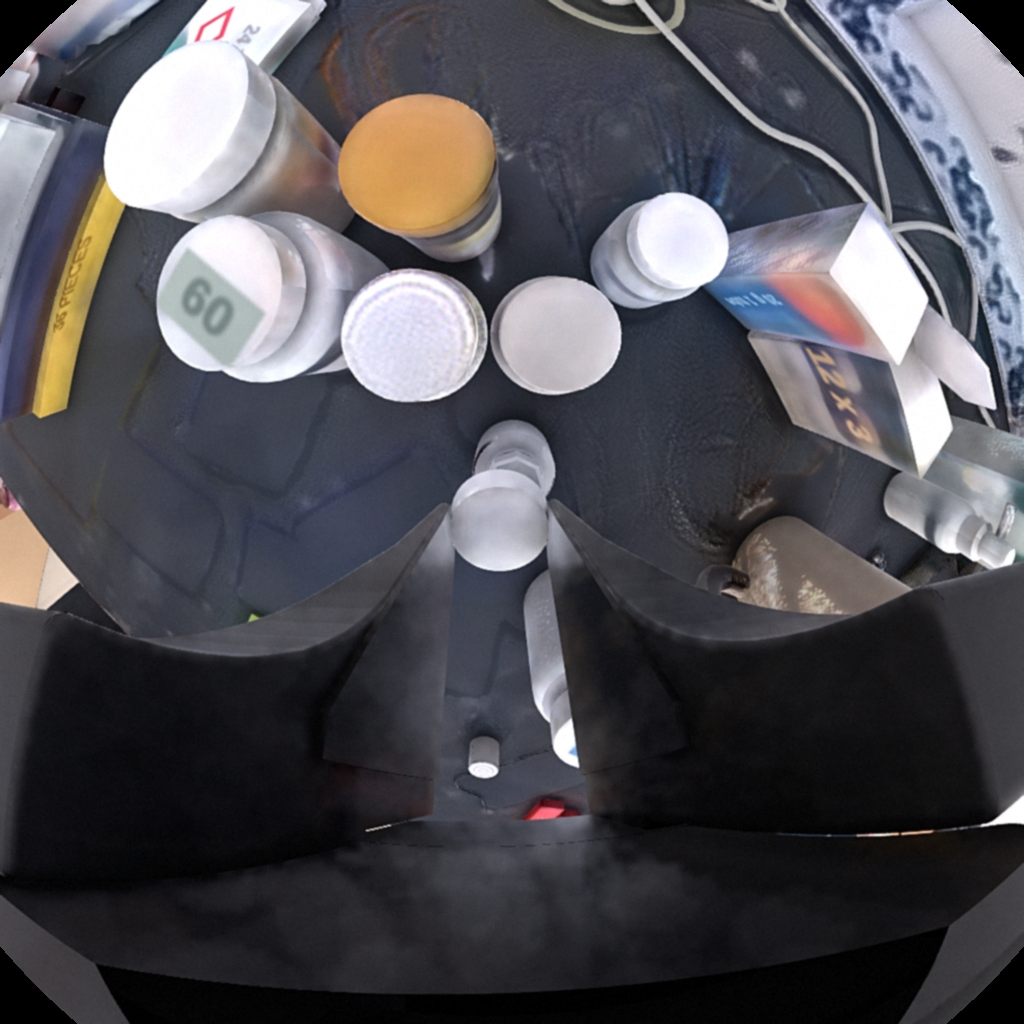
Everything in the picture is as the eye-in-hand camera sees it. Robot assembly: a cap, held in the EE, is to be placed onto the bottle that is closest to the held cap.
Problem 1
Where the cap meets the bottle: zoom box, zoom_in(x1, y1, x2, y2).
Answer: zoom_in(370, 350, 580, 560)
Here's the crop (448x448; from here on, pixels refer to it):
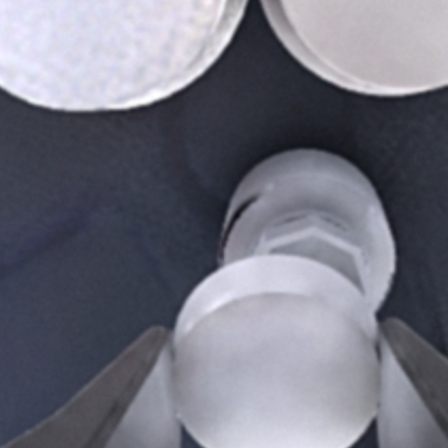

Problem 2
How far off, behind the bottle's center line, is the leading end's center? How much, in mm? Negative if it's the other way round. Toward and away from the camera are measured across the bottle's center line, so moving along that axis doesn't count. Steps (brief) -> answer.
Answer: Leading end at [276, 342], bottle at [309, 290]
Gap along the axis ≈ 34.4 mm
Pushed straight on, it lands at [276, 262]
Its miss has a component of 29.1 px toward the viewer
Scale that way ≈ 5.72 px/mm
Offset = 29.1 / 5.72 = 5.1 mm
So: -5.1

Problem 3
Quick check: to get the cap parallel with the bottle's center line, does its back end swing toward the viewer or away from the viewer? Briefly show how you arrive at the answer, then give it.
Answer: If it were straight, the cap would be seen about 23° from end-on
It's seen about 31° from end-on
Its back end leans 31 - 23 = 8° away from the viewer, so its leading end points toward the viewer
So: toward

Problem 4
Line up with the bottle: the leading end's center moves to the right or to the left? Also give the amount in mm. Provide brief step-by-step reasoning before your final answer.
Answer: Leading end at [276, 342], bottle at [309, 290]
Gap along the axis ≈ 34.4 mm
Pushed straight on, it lands at [276, 262]
Its miss has a component of 30.8 px to the left
Scale that way ≈ 6.04 px/mm
Offset = 30.8 / 6.04 = 5.1 mm
So: right, 5.1 mm

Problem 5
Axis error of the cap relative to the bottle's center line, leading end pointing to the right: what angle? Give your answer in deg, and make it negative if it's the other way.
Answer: 0
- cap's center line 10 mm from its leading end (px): [277, 383]
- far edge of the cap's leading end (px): [281, 426]
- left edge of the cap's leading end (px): [174, 347]
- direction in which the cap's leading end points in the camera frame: [-0.03, -0.51, 0.86]
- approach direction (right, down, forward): [-0.02, -0.39, 0.92]
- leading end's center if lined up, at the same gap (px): [316, 375]
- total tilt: 8°
